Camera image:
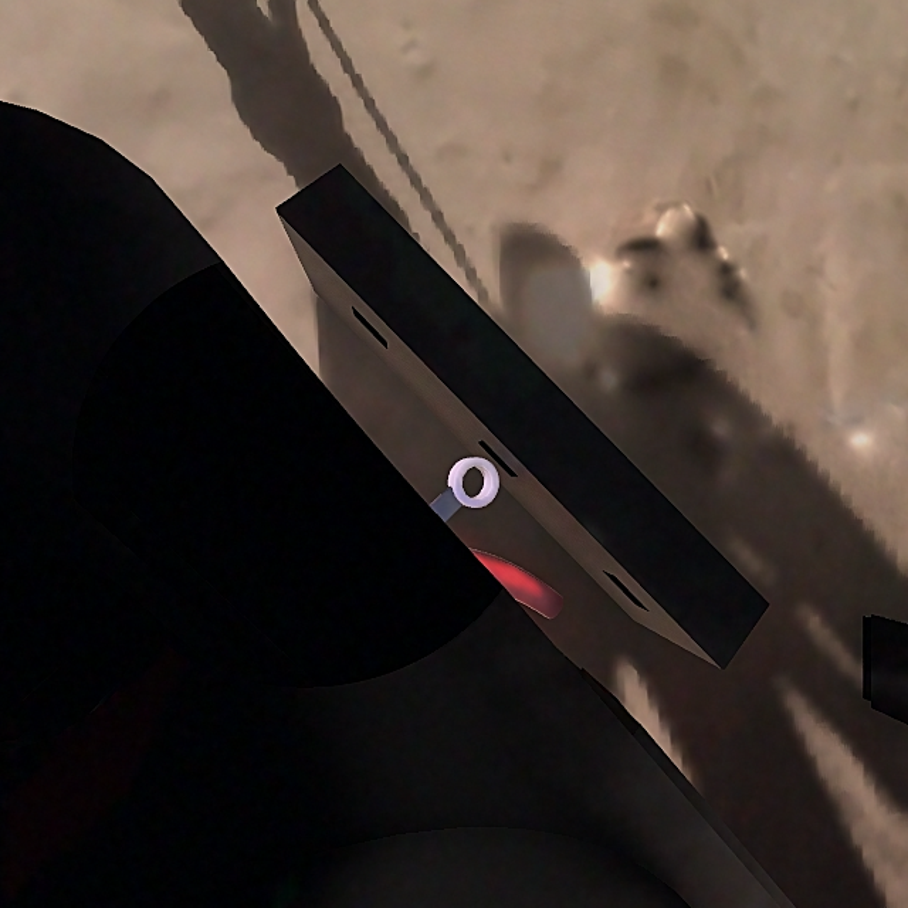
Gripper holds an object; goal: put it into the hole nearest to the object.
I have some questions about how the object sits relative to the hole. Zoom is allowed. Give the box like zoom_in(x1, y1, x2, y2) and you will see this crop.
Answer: zoom_in(420, 400, 570, 550)
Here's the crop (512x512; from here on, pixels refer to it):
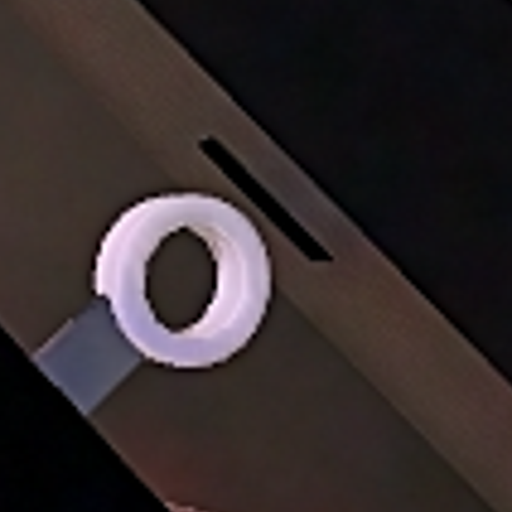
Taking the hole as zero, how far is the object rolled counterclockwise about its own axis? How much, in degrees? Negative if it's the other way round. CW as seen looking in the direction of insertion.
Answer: -12
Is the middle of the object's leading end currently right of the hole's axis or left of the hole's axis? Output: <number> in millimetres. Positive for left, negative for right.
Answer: 0.2
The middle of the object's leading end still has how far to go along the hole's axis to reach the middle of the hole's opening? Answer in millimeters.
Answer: 3.6 mm
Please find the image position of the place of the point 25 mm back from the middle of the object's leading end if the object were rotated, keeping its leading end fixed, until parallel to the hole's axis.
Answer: x=75, y=388
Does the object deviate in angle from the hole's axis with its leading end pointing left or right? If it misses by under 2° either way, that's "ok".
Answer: ok
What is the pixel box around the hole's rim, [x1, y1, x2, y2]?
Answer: [196, 133, 335, 264]
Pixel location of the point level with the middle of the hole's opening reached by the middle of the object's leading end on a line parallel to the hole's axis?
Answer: x=262, y=200
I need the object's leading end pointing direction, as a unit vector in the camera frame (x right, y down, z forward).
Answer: [0.71, -0.66, 0.25]
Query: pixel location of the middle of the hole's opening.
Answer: x=263, y=201
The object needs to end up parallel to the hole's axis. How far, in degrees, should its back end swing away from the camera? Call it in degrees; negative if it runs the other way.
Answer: 4
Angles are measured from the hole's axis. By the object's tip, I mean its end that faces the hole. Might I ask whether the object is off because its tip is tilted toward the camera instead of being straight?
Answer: No
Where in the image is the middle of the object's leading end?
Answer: x=239, y=222
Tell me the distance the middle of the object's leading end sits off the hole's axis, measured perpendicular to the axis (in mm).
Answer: 0.3 mm
